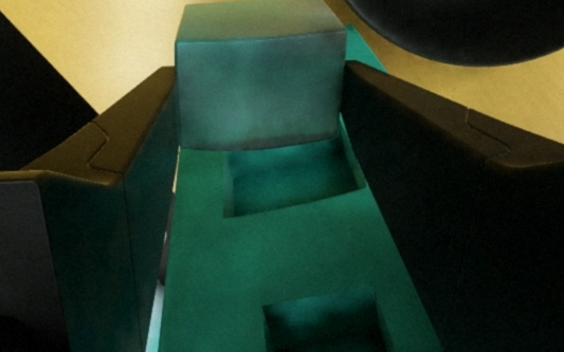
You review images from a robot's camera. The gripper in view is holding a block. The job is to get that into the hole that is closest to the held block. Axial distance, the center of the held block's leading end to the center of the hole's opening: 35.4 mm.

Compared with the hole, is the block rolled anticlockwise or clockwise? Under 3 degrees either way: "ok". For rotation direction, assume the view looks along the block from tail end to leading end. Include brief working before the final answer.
Across its leading end, its midline runs from (184, 120) to (324, 113)
Matched to the hole, that would run from (184, 119) to (324, 114)
So it's rolled about 1° anticlockwise
Answer: ok

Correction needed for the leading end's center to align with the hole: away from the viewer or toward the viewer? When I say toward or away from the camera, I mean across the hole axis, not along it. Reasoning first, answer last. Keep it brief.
Leading end at (254, 116), hole at (286, 163)
Gap along the axis ≈ 35.4 mm
Pushed straight in, it lands at (278, 213)
Its miss has a component of 46.9 px toward the viewer
Scale that way ≈ 2.22 px/mm
Offset = 46.9 / 2.22 = 21.1 mm
Answer: Away

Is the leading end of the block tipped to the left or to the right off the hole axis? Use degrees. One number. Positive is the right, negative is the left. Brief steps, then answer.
Leading end at (254, 116)
30 mm back along its center line: (253, 14)
If it were straight, that would be at (230, 19)
The difference has a component of 23.6 px to the right
At about 3.91 px/mm, that's 23.6 / 3.91 = 6.0 mm
Its tail end leans asin(6.0 / 30) = 12° that way, so its leading end points to the left
Answer: -12

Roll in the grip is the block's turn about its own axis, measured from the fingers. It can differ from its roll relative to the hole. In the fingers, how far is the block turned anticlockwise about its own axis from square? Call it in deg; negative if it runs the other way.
-1

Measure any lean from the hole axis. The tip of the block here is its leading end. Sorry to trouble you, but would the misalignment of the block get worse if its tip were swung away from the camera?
No

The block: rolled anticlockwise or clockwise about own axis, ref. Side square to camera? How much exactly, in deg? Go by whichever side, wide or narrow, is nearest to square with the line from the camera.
5 degrees anticlockwise

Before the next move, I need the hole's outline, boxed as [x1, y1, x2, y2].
[221, 117, 371, 219]

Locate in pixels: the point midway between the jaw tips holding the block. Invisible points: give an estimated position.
(250, 84)

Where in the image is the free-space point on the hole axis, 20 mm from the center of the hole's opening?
(275, 115)

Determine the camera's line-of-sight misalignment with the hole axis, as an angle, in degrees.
50
